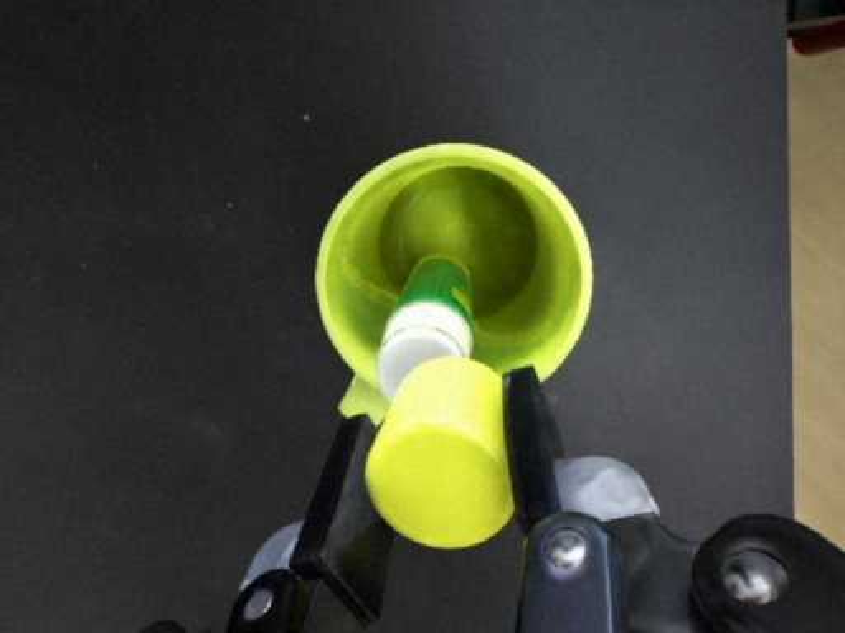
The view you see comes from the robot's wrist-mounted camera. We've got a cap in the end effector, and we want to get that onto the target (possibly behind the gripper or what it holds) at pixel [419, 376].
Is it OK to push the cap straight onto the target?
Not yet. Tilt the cap's rear end 5 deg right, pivoting on its leading end. Shift the cap 10.4 mm left and 2.2 mm toward the camera. Then guide it straight on.
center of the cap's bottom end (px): (454, 412)
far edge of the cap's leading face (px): (447, 463)
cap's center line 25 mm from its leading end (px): (441, 474)
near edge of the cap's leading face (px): (463, 357)
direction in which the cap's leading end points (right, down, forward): [0.17, -0.31, 0.93]
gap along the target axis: 13.0 mm
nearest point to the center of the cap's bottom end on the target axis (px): (414, 399)
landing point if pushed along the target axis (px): (456, 389)
